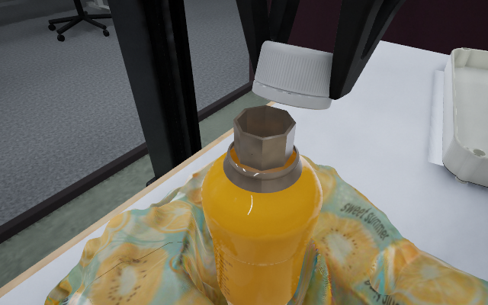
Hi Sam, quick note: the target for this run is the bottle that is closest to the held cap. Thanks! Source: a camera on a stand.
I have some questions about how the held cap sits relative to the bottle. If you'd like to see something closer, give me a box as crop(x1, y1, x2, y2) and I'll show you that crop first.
crop(220, 30, 390, 200)
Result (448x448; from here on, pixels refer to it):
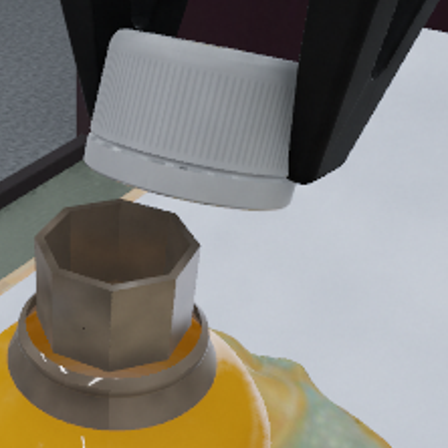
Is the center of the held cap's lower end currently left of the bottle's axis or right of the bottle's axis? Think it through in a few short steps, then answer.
Bottom at (185, 180), bottle at (117, 240)
Gap along the axis ≈ 9.8 mm
Pushed straight on, it lands at (179, 236)
Its miss has a component of 62.2 px right
Scale that way ≈ 6.41 px/mm
Offset = 62.2 / 6.41 = 9.7 mm
So: Right
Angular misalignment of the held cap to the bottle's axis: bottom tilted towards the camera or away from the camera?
Towards
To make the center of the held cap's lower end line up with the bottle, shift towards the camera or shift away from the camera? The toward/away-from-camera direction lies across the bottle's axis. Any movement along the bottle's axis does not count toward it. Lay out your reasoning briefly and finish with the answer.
Bottom at (185, 180), bottle at (117, 240)
Gap along the axis ≈ 9.8 mm
Pushed straight on, it lands at (179, 236)
Its miss has a component of 8.8 px away from the camera
Scale that way ≈ 3.51 px/mm
Offset = 8.8 / 3.51 = 2.5 mm
So: Towards
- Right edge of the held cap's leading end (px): (288, 202)
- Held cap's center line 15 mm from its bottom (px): (210, 78)
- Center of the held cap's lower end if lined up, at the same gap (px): (119, 185)
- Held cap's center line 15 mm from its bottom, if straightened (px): (195, 84)
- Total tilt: 21°
